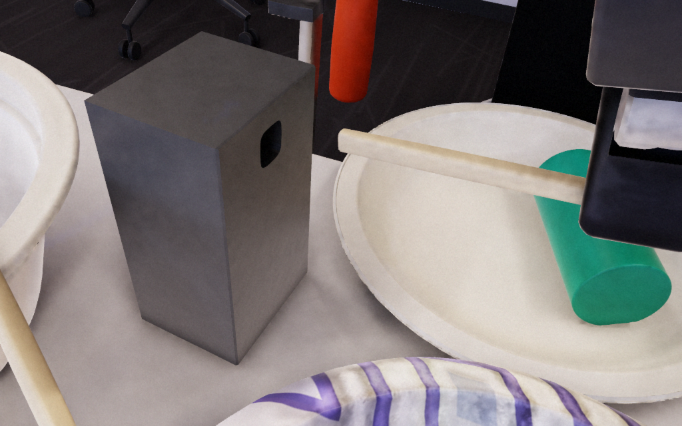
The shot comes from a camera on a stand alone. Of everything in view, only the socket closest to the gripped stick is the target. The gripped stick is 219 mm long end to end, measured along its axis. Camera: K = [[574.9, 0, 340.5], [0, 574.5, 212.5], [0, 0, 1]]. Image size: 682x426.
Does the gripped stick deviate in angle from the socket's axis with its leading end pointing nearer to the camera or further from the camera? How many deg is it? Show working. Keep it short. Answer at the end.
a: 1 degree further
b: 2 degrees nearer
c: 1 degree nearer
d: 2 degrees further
If it were straight, the gripped stick would be seen about 71° from end-on
It's seen about 69° from end-on
Its back end leans 71 - 69 = 2° nearer to the camera, so its leading end points further from the camera
Answer: d
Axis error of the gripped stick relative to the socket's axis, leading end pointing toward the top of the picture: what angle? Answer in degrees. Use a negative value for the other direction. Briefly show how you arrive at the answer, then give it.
Leading end at [340, 139]
30 mm back along its center line: [466, 166]
If it were straight, that would be at [462, 180]
The difference has a component of 14.4 px toward the top of the picture
At about 4.61 px/mm, that's 14.4 / 4.61 = 3.1 mm
Its back end leans asin(3.1 / 30) = 6° that way, so its leading end points toward the bottom of the picture
Answer: -6
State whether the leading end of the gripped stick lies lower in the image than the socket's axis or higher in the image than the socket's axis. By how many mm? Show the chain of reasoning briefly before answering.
Leading end at [340, 139], socket at [271, 144]
Gap along the axis ≈ 16.3 mm
Pushed straight in, it lands at [280, 119]
Its miss has a component of 26.7 px toward the top of the picture
Scale that way ≈ 4.13 px/mm
Offset = 26.7 / 4.13 = 6.5 mm
Answer: 6.5 mm higher
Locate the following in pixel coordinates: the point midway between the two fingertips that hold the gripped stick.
[632, 224]
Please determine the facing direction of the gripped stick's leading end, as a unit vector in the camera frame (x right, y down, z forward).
[-0.91, -0.24, 0.33]
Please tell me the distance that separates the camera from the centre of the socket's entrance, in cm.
14.2 cm
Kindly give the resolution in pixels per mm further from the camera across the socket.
1.8
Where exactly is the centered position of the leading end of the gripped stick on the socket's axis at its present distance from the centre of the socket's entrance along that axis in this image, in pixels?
[330, 165]
